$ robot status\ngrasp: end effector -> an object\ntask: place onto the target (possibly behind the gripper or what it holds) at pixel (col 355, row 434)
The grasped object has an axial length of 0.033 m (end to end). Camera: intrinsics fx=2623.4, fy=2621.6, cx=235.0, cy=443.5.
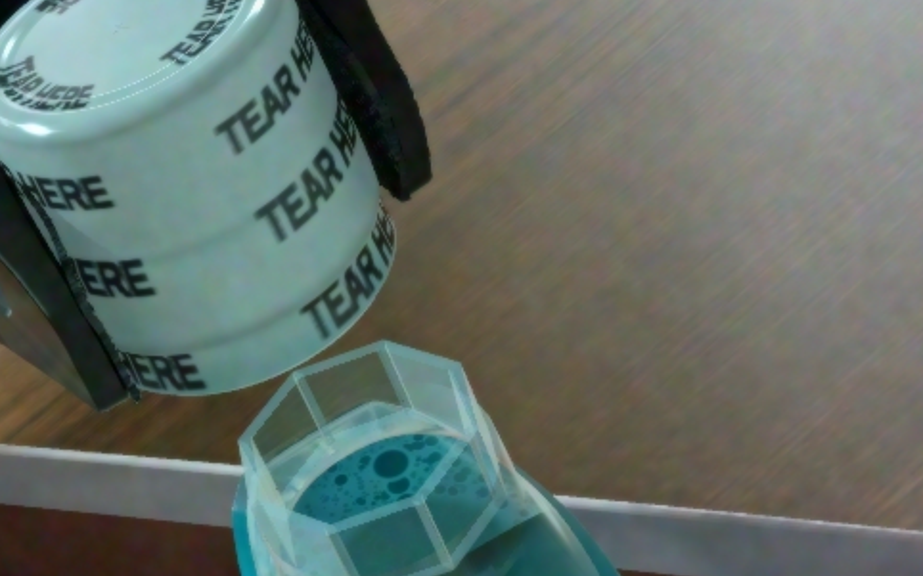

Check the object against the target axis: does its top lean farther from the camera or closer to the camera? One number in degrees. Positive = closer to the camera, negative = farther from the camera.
-6
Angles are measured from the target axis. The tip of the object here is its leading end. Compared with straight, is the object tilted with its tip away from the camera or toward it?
It's tilted with its tip toward the camera.
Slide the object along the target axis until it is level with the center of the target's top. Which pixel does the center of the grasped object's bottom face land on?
(316, 431)
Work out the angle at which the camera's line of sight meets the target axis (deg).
46
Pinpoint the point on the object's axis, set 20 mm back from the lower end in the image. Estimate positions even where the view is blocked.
(171, 133)
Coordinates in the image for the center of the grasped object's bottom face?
(248, 292)
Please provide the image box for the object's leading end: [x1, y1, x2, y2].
[100, 188, 400, 403]
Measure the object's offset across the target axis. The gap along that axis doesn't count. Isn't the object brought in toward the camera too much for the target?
No
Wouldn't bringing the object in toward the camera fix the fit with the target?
Yes
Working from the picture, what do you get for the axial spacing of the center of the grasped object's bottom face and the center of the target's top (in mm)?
21.1
